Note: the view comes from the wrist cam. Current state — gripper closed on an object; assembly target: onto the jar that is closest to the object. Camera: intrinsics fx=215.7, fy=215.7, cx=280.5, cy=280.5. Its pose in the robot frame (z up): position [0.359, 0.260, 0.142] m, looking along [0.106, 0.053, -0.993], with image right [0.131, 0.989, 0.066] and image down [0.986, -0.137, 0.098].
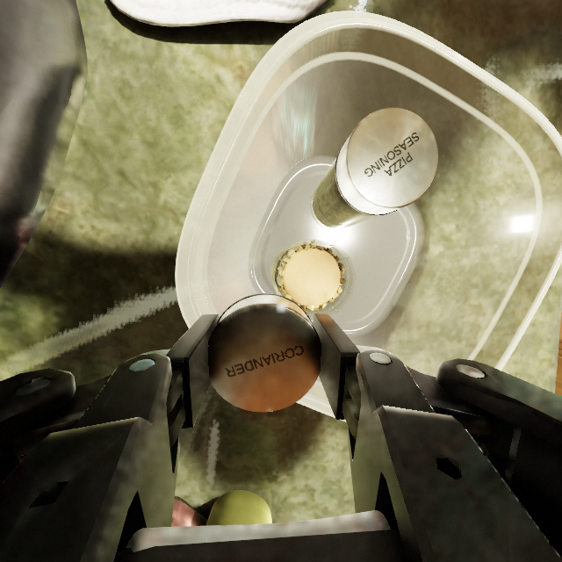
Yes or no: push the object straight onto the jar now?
No. Swing the object's back end 3.0° toward the top of the picture, pivoting on its leading end. Shift the object 25.0 mm to the right and 26.6 mm toward the top of the picture. Then push it straight on.

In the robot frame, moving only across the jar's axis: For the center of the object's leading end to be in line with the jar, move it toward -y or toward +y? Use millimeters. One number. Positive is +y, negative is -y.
28.3

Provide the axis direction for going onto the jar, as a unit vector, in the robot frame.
[0.00, 0.00, -1.00]

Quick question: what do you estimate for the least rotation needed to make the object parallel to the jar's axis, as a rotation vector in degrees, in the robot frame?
[0, -3, 0]

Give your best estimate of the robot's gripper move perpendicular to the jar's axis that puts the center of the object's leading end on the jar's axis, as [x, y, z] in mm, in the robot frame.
[-23.1, 28.3, 0.0]

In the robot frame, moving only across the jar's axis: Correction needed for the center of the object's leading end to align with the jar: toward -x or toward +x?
-x

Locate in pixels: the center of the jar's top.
(317, 279)

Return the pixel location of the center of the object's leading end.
(264, 343)

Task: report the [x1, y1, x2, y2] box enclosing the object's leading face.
[212, 292, 315, 390]

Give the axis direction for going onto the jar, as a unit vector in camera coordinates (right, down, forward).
[-0.07, -0.10, 0.99]

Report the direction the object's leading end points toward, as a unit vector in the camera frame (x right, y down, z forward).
[-0.07, -0.15, 0.99]

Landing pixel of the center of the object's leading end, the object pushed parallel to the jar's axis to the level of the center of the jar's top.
(265, 335)

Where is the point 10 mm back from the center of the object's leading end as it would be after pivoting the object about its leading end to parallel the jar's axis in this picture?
(264, 353)
